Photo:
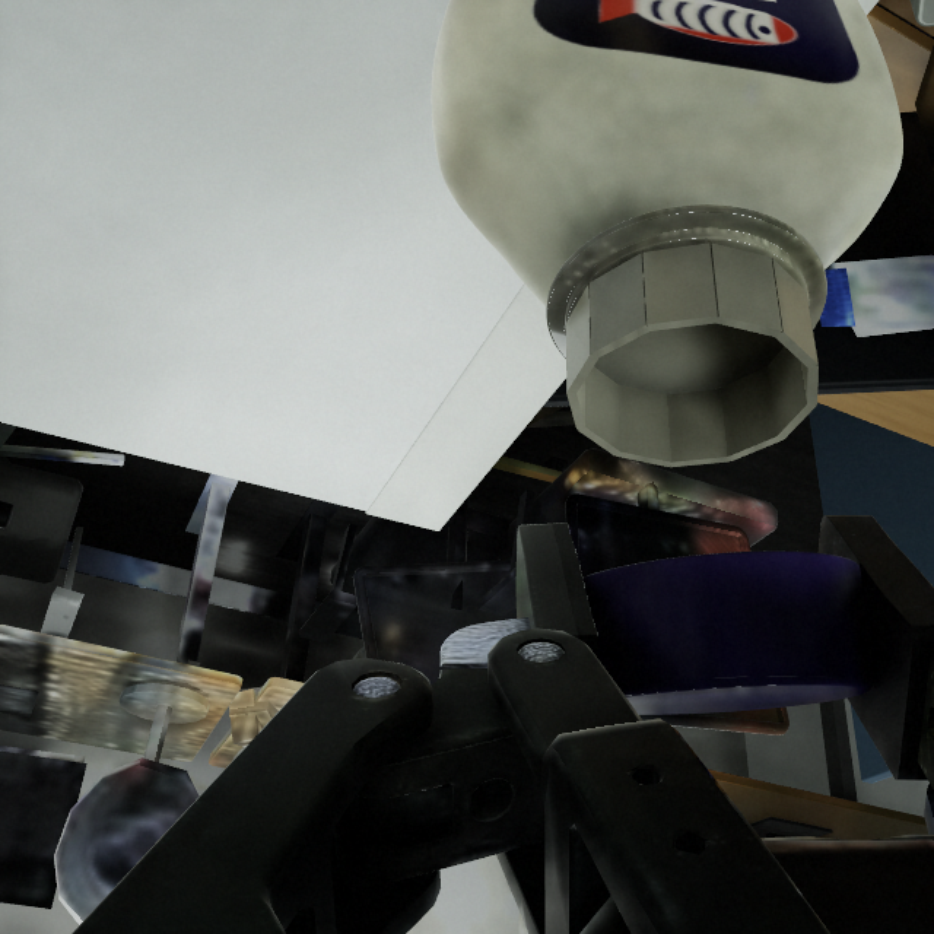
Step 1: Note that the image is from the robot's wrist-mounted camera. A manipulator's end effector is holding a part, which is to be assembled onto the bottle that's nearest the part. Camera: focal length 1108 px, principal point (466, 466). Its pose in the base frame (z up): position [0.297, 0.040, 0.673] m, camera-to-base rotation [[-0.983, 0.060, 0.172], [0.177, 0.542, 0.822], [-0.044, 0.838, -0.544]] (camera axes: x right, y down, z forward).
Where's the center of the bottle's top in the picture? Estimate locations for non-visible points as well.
(692, 399)

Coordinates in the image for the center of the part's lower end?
(707, 580)

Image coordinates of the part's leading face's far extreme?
(709, 604)

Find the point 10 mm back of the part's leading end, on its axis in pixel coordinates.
(714, 651)

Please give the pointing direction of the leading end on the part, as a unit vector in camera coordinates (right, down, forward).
[-0.03, -0.96, 0.29]

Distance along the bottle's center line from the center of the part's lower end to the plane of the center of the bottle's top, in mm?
21 mm

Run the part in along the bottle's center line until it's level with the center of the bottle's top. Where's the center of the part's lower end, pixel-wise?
(697, 454)

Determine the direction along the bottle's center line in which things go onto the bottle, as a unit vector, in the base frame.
[0.00, 0.00, -1.00]

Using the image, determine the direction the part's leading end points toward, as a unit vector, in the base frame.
[0.02, -0.28, -0.96]

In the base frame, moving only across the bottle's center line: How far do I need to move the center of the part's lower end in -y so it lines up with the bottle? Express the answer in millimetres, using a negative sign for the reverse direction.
+14

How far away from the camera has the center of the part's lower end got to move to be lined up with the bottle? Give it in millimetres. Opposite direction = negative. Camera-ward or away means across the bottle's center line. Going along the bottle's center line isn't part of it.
-14

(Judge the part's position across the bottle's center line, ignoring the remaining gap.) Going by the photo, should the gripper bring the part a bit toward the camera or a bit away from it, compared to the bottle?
A bit toward the camera, 14 mm.

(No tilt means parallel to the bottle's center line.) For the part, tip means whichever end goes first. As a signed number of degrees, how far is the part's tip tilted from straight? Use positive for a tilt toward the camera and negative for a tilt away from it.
+16°

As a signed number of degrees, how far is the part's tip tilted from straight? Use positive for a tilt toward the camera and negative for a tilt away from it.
+16°
